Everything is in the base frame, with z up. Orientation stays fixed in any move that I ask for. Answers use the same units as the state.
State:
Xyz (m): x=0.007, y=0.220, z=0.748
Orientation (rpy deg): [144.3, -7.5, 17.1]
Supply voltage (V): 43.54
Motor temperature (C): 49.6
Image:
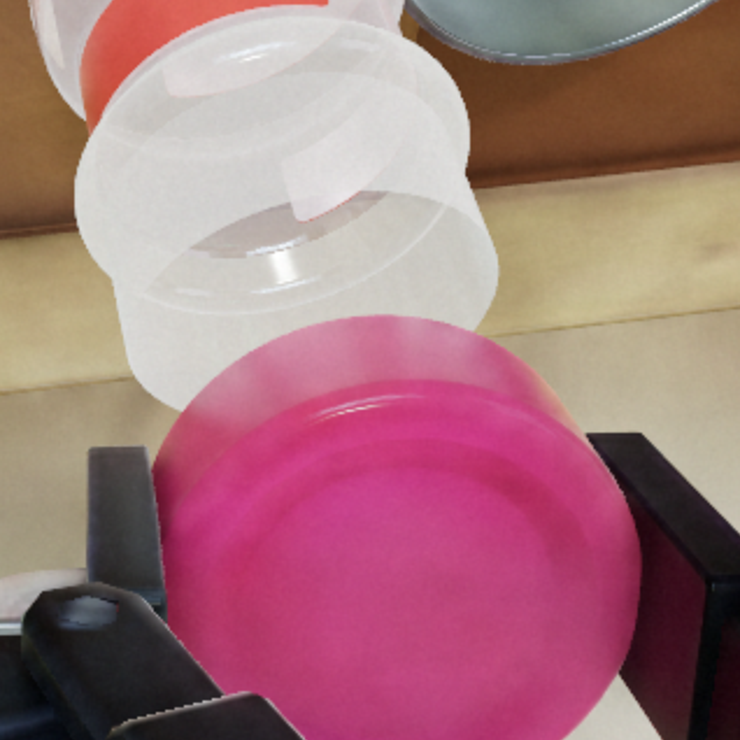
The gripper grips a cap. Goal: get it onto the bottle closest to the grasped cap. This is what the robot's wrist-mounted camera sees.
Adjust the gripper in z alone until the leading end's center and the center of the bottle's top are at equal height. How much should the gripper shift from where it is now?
x=0.000, y=0.000, z=-0.041
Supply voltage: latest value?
43.54 V
